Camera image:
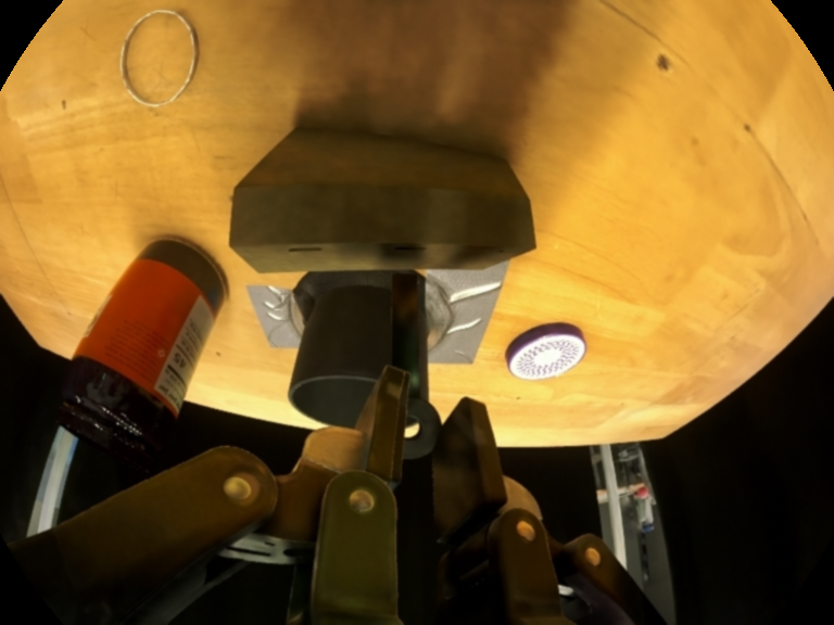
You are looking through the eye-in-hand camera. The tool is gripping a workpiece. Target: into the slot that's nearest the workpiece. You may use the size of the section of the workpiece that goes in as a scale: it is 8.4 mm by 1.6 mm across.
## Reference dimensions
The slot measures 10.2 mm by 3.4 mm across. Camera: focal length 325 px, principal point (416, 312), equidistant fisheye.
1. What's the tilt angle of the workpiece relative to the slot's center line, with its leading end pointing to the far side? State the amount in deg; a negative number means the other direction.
5
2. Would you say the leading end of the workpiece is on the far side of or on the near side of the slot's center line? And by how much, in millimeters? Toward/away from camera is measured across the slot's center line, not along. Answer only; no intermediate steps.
Far side, 0.2 mm
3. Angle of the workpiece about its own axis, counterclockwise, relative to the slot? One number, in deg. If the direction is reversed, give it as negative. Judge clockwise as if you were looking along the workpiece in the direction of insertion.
1
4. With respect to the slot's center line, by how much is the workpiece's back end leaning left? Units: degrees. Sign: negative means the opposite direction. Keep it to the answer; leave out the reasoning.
1
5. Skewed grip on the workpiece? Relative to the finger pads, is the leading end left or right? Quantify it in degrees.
Left, 24°
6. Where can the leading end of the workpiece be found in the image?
(404, 273)
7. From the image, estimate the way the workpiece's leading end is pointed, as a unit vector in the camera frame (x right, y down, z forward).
[-0.03, -0.99, 0.13]
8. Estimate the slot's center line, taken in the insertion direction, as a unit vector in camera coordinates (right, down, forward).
[-0.05, -1.00, 0.05]
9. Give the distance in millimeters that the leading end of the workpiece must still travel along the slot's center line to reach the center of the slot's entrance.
7.8 mm
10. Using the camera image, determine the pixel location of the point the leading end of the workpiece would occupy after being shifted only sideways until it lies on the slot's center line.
(412, 273)
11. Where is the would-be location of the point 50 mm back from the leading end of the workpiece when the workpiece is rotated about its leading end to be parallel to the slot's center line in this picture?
(413, 431)
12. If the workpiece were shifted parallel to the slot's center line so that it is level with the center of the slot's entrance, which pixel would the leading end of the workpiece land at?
(403, 249)
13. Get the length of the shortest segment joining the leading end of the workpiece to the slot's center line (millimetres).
2.3 mm
